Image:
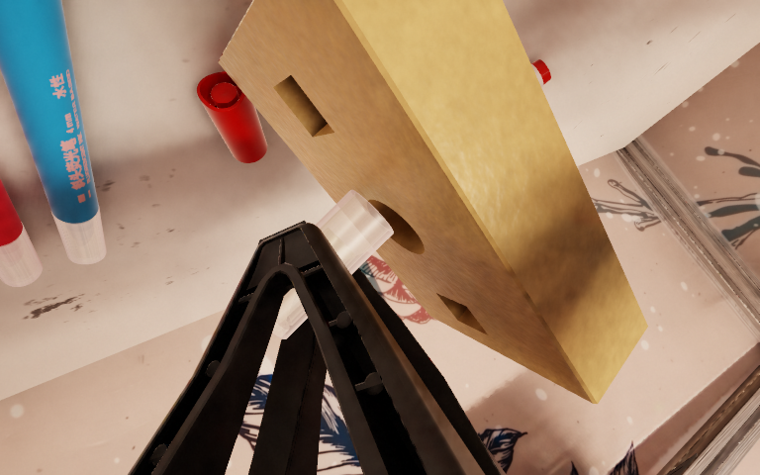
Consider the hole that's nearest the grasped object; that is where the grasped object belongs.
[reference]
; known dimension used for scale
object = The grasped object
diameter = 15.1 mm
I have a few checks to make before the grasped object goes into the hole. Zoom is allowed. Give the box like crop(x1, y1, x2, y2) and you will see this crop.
crop(230, 80, 480, 330)
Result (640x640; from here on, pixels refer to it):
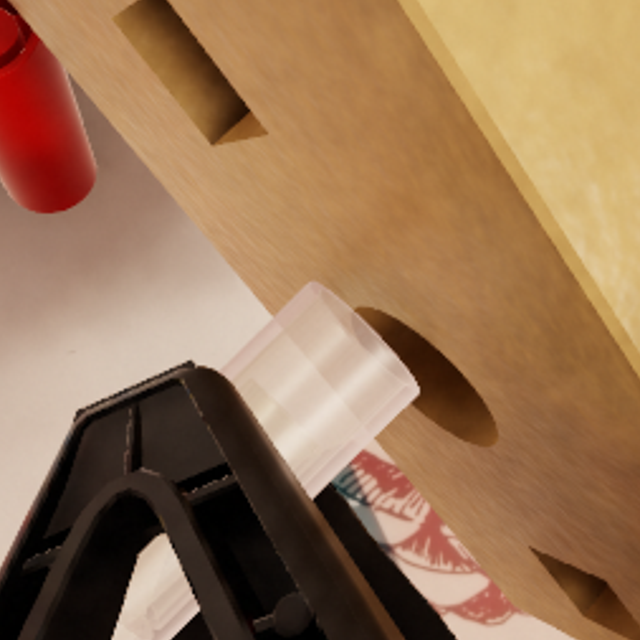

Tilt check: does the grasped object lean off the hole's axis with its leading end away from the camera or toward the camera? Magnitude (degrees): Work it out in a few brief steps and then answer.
If it were straight, the grasped object would be seen about 73° from end-on
It's seen about 82° from end-on
Its rear end leans 82 - 73 = 9° away from the camera, so its leading end points toward the camera
=> 9 degrees toward

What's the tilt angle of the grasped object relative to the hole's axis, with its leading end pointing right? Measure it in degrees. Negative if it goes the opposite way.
1
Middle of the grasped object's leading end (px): [365, 337]
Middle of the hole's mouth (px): [422, 378]
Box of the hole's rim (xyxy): [351, 306, 498, 446]
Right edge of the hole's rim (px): [492, 445]
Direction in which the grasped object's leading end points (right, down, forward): [0.70, -0.70, 0.10]
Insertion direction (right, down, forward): [0.67, -0.70, 0.25]
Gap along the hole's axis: 1.7 mm
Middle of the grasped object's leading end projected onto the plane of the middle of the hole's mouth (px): [376, 325]
